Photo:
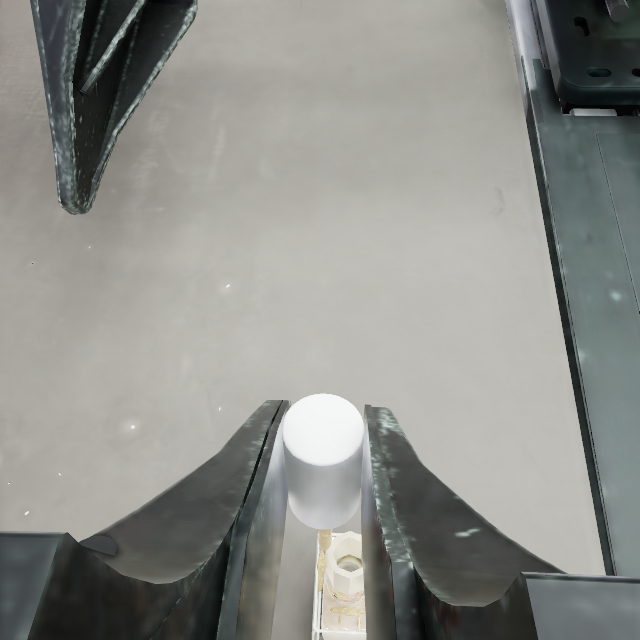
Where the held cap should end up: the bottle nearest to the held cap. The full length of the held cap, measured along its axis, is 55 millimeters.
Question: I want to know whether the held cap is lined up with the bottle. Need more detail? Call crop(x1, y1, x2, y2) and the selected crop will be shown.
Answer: crop(270, 490, 400, 620)
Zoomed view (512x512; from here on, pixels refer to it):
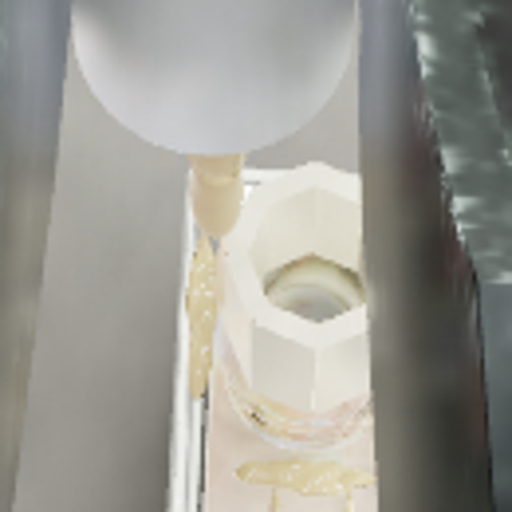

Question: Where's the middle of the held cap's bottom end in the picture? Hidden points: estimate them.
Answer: (217, 218)

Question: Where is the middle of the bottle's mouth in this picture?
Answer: (316, 254)

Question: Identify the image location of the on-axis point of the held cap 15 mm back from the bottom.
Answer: (215, 115)

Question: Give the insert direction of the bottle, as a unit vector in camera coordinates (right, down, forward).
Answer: [0.01, 0.55, 0.84]

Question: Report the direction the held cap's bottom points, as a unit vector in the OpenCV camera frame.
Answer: [0.01, 0.63, 0.78]

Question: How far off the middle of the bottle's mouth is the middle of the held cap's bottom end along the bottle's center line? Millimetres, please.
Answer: 1.3 mm

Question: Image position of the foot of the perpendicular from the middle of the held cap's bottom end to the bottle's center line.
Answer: (316, 248)

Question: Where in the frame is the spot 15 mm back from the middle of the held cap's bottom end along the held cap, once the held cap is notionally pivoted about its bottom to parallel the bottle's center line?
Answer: (215, 141)

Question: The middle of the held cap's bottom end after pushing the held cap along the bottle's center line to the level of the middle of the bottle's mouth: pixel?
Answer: (217, 224)

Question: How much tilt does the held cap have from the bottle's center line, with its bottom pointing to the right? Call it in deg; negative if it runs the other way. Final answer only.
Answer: 0

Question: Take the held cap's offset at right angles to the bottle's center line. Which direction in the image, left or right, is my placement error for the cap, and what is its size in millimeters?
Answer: Left, 6.0 mm

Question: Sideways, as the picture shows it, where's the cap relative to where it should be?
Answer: Too far left
